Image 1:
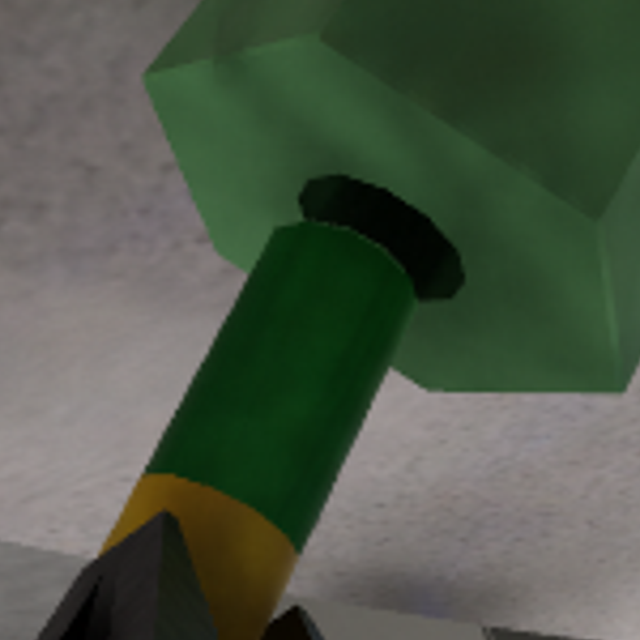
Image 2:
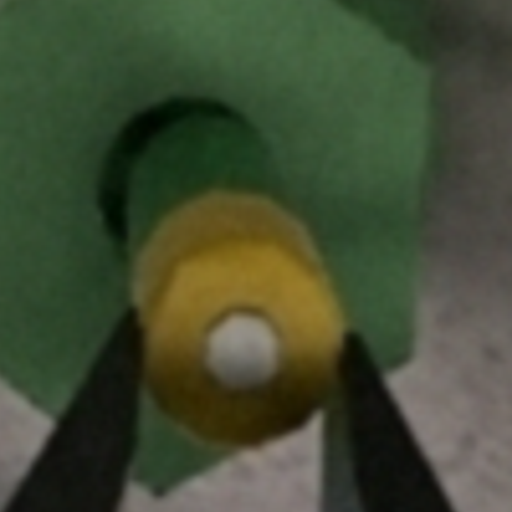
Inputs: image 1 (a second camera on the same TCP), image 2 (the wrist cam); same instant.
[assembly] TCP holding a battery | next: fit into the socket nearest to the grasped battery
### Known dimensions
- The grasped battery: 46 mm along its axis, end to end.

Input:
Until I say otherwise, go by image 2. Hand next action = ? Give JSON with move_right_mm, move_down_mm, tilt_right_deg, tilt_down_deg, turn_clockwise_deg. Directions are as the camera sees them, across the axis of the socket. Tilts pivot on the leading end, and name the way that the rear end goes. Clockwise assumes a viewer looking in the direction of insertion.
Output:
{"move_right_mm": -1.4, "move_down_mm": 0.5, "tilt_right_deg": 3, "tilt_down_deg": -6, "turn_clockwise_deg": 0}
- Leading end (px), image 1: [345, 267]
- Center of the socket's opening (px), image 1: [380, 240]
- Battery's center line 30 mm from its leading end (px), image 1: [219, 515]
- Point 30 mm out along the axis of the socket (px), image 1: [229, 474]
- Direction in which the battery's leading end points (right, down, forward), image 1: [0.36, -0.73, 0.58]
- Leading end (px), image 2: [206, 194]
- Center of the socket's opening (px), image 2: [187, 192]
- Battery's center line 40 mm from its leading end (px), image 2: [237, 326]
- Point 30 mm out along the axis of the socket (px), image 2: [223, 245]
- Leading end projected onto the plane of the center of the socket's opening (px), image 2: [200, 186]
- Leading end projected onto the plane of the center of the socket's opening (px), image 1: [368, 231]
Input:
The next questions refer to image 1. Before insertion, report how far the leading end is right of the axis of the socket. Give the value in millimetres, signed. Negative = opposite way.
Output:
-1
